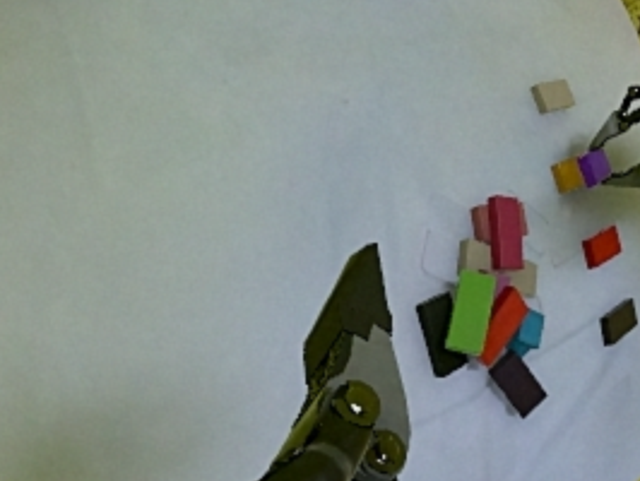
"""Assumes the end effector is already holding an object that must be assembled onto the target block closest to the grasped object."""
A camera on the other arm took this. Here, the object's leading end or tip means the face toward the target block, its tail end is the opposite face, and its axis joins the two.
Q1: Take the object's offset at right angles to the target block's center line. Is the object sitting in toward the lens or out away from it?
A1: in

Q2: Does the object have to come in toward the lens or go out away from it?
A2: out

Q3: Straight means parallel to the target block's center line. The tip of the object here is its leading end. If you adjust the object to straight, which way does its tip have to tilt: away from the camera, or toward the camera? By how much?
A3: Away from the camera, 12 degrees

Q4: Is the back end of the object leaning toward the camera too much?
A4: No
